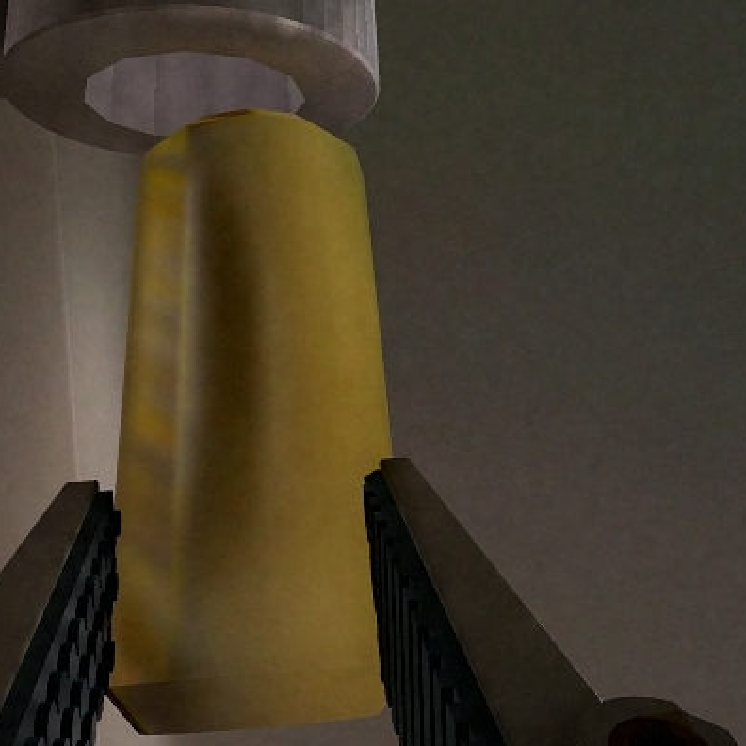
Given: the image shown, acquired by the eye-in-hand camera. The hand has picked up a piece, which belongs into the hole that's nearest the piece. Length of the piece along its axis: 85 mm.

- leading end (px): x=252, y=158
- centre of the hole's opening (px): x=195, y=100
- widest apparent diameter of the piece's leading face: 180 px
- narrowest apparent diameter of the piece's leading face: 100 px
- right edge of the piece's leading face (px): x=341, y=159
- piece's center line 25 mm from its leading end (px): x=254, y=284
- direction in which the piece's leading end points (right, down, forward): [-0.07, -0.84, 0.53]
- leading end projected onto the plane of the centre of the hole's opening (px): x=251, y=95

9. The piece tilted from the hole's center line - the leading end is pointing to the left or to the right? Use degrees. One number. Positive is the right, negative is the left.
0

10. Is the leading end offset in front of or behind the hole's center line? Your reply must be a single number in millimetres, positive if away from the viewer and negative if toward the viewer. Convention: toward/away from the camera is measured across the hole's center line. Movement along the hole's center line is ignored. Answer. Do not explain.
-3.1

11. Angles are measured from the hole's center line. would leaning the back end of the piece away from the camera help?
yes

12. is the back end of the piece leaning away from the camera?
no

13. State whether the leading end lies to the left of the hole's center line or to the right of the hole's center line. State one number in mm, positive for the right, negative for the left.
10.3

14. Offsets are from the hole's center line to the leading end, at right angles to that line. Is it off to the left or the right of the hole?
right
